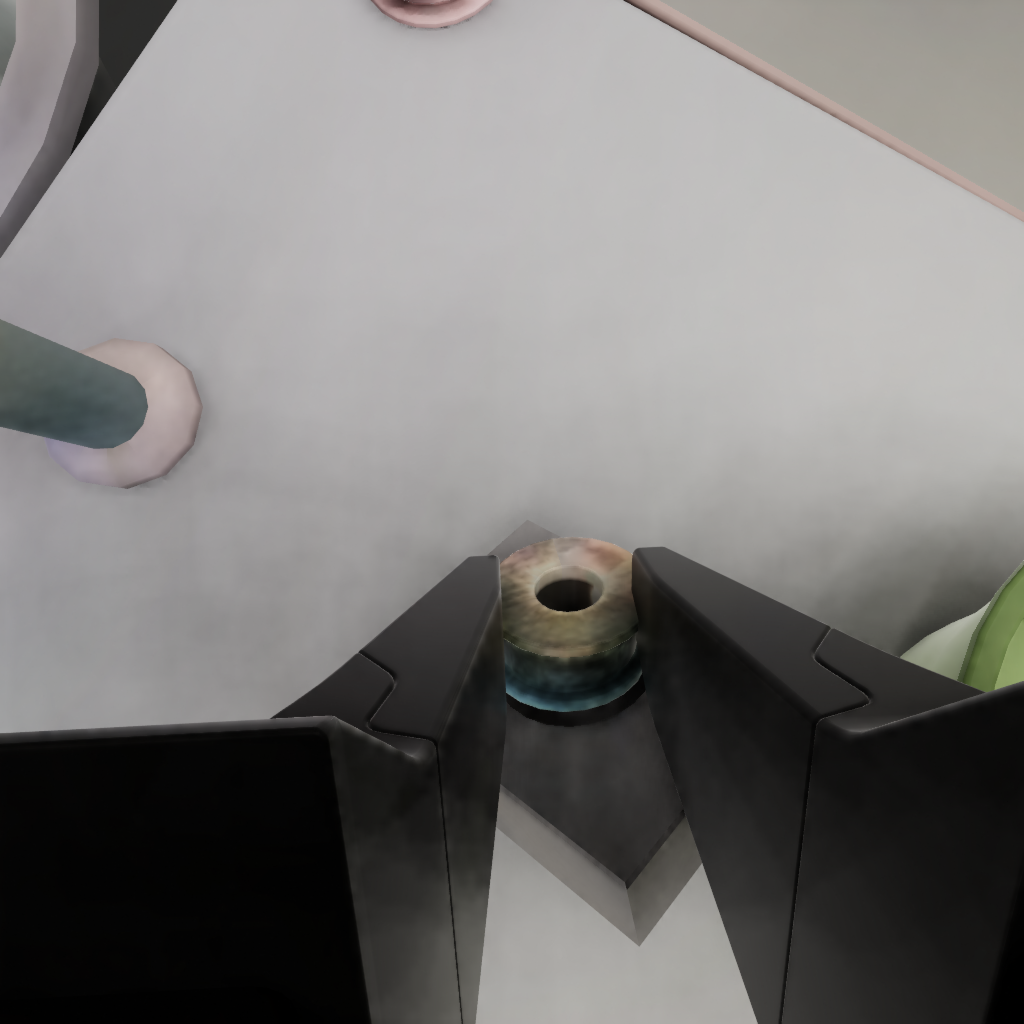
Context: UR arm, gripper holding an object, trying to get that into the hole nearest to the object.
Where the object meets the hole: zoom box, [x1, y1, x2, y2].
[390, 490, 750, 850]
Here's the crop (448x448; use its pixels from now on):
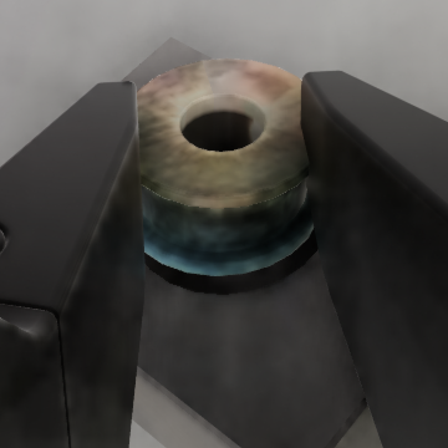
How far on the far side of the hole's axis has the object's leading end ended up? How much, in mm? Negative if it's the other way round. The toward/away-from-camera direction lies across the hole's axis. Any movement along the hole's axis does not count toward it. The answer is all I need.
-3
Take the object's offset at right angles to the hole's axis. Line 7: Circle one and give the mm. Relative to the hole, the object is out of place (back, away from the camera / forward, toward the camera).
Forward, toward the camera, 3 mm
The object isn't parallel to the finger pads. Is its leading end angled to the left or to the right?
right
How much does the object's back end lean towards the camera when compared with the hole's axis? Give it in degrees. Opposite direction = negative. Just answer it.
-5.2
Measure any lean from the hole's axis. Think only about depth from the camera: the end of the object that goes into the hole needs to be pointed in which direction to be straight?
Away from the camera
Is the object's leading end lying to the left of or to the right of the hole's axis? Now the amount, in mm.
1 mm left
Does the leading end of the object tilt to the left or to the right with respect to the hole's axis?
left
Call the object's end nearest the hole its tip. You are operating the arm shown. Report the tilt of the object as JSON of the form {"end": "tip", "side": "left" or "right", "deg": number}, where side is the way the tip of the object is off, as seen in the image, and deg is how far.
{"end": "tip", "side": "left", "deg": 6.2}
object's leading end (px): (220, 199)
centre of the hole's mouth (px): (229, 205)
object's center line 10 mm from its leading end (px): (216, 133)
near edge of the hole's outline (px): (249, 293)
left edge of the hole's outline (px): (127, 227)
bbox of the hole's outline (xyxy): [127, 127, 334, 294]
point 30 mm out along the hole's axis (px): (187, 18)
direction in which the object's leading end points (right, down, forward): [0.09, 0.80, 0.59]
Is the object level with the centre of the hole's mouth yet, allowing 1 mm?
no
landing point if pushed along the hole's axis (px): (226, 225)
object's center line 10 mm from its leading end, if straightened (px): (207, 141)
